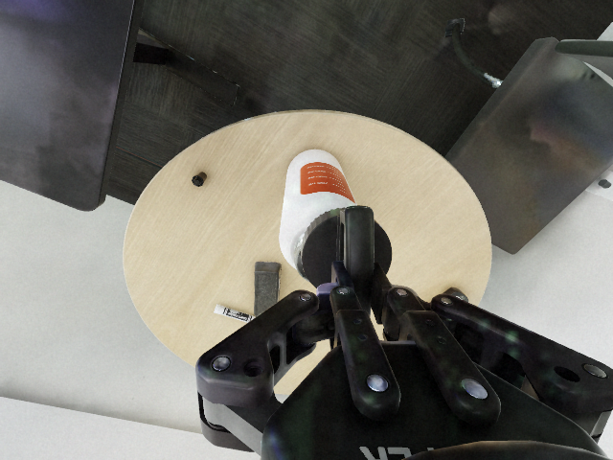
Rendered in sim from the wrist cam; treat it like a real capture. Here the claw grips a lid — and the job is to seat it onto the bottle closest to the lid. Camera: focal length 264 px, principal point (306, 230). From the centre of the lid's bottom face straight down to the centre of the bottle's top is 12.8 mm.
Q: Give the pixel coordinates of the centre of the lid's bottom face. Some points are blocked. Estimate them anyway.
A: (342, 248)
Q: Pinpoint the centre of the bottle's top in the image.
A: (326, 262)
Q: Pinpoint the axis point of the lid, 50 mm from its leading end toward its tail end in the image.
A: (354, 276)
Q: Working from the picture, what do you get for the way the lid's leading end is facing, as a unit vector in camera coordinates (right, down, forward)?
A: [-0.02, -0.29, 0.96]
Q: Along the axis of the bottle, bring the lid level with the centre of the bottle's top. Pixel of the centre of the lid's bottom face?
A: (340, 239)
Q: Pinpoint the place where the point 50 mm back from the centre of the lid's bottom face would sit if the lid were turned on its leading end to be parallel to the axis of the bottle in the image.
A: (352, 291)
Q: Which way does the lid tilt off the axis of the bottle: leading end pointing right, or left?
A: left
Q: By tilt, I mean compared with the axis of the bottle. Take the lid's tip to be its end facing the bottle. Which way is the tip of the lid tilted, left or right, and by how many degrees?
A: Left, 3 degrees
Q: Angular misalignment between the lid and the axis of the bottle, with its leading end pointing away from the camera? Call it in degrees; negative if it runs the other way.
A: +13
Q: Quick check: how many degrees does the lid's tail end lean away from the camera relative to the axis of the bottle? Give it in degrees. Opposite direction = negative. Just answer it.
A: -13
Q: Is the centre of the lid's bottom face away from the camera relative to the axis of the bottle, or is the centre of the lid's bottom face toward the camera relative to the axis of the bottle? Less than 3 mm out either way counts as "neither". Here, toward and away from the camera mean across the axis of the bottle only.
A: toward
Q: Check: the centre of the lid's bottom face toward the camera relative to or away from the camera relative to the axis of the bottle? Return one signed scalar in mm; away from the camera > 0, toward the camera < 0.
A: -21.9
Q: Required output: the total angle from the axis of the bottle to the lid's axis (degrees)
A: 14°
